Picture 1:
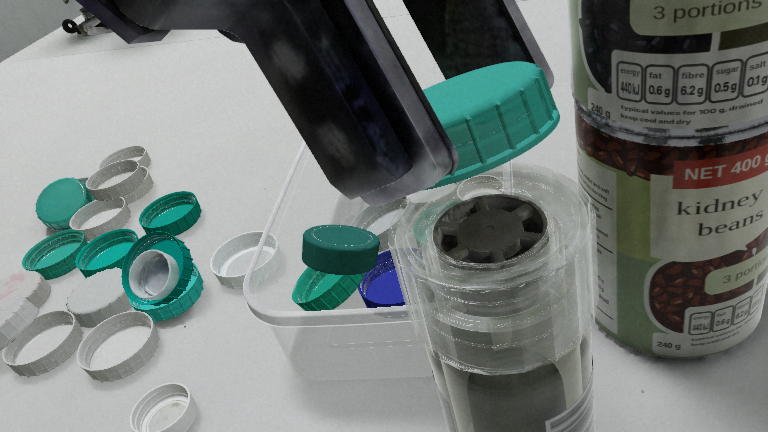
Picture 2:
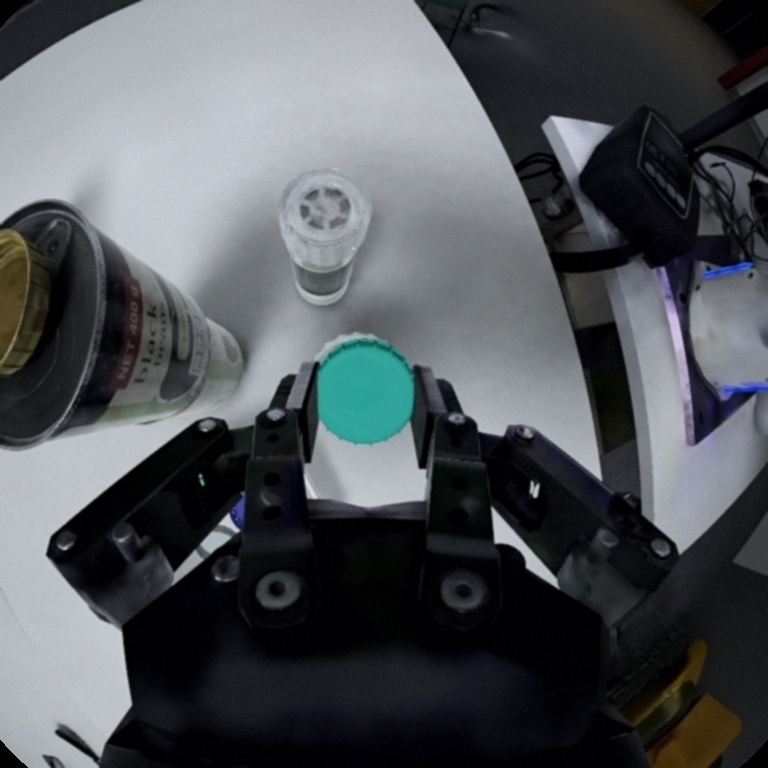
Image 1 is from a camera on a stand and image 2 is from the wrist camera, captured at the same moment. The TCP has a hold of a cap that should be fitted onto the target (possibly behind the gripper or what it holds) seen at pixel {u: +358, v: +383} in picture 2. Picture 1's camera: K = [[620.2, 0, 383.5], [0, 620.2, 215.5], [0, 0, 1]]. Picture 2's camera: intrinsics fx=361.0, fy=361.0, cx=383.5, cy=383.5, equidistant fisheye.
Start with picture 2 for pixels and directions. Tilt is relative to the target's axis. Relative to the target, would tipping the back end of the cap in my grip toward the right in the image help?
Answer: Yes
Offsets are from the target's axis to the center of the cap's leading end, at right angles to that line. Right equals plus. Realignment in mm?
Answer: -0.6 mm
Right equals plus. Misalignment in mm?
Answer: 0.6 mm
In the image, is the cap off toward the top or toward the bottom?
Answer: Bottom
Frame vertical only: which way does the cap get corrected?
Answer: Toward the top
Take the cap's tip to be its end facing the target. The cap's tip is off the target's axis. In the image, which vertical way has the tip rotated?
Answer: Up
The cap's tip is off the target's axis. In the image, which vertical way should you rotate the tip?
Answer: Down
